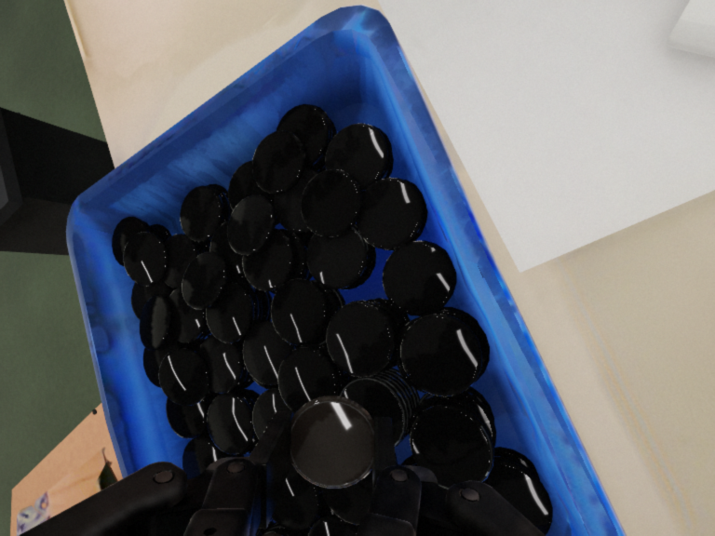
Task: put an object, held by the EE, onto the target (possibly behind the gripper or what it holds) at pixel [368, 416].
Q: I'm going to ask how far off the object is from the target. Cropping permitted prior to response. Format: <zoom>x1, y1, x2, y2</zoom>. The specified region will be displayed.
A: <zoom>260, 330, 430, 500</zoom>
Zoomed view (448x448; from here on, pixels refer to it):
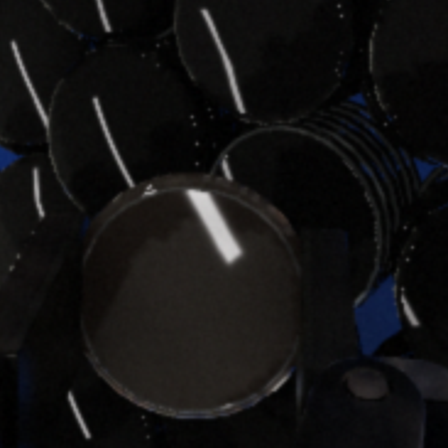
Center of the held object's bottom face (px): (193, 289)
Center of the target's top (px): (285, 228)
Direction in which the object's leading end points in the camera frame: [0.06, -0.05, 1.00]
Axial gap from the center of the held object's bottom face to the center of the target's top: 35.2 mm
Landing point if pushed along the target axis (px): (285, 218)
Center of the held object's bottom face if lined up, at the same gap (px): (193, 301)
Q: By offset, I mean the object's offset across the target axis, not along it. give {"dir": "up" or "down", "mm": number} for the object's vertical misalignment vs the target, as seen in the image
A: {"dir": "up", "mm": 1.7}
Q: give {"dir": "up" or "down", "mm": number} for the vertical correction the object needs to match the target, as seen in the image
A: {"dir": "down", "mm": 1.7}
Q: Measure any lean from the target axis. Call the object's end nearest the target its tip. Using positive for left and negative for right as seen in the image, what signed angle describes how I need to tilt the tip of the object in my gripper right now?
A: -21.4°
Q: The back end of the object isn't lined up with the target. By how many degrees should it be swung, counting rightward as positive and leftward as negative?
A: -21.4°
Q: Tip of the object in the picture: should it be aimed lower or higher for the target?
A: lower
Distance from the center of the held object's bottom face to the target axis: 1.7 mm
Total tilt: 22.1°
